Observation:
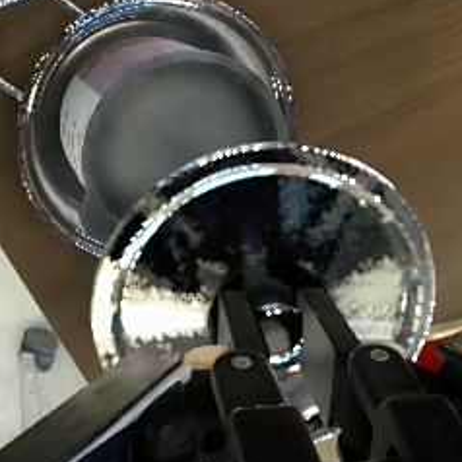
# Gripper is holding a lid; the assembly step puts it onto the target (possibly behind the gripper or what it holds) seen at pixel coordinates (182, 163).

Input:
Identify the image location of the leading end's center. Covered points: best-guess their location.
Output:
(268, 313)

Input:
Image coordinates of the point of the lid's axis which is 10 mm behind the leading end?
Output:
(274, 331)

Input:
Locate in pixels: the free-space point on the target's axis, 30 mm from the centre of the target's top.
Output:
(216, 194)

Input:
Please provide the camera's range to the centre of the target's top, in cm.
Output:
19.1 cm

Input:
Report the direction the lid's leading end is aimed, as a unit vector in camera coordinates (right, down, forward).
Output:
[-0.01, -0.48, 0.88]

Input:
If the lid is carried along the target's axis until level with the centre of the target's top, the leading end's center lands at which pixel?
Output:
(223, 260)

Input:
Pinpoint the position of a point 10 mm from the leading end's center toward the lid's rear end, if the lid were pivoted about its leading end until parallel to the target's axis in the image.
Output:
(282, 331)

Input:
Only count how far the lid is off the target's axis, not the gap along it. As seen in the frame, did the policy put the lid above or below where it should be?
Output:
Below

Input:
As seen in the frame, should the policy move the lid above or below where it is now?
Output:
Above

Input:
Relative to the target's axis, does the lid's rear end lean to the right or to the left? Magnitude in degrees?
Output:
14 deg left

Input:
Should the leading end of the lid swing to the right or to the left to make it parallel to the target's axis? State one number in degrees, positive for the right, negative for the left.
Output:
-14
